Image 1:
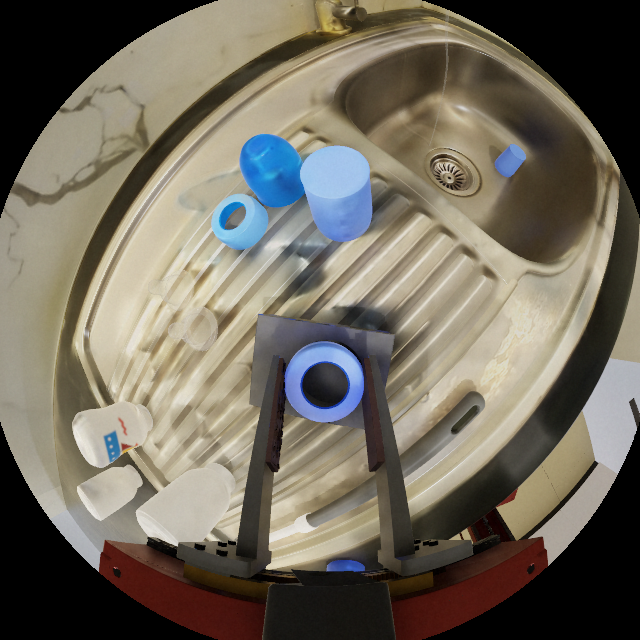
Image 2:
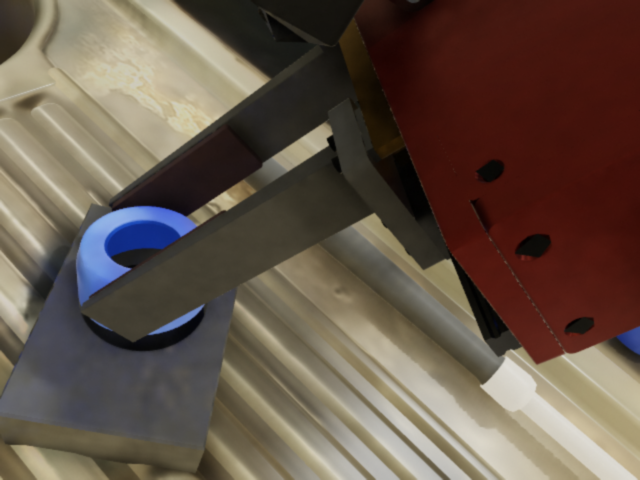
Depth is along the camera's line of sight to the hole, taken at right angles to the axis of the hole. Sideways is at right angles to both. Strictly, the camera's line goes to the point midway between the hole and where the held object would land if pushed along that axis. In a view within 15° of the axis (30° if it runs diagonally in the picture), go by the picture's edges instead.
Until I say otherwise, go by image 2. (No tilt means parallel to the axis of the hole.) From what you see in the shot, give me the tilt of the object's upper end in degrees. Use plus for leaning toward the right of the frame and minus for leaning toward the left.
-4.7°

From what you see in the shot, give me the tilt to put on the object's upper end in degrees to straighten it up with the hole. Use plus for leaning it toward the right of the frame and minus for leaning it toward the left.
4.7°

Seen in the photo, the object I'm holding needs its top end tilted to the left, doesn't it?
No

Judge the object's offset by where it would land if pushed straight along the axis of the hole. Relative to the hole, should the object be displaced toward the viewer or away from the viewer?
Away from the viewer

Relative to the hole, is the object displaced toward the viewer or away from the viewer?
Toward the viewer

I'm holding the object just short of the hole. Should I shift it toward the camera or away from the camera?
I should shift it away from the camera.

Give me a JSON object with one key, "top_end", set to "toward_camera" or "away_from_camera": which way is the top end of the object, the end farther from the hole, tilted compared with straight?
{"top_end": "away_from_camera"}

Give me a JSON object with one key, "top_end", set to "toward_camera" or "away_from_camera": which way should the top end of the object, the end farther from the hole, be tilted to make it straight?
{"top_end": "toward_camera"}

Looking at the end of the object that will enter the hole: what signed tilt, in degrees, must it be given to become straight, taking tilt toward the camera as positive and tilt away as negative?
-10.6°
